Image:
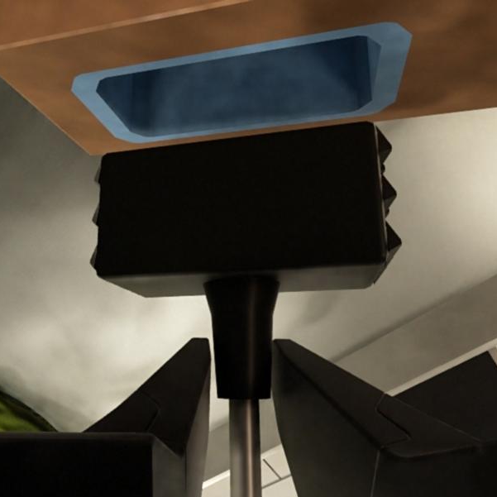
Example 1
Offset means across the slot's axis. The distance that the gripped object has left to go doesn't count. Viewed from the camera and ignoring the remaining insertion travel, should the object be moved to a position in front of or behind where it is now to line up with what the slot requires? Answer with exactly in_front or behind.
behind
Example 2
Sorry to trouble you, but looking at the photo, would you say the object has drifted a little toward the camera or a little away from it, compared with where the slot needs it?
toward
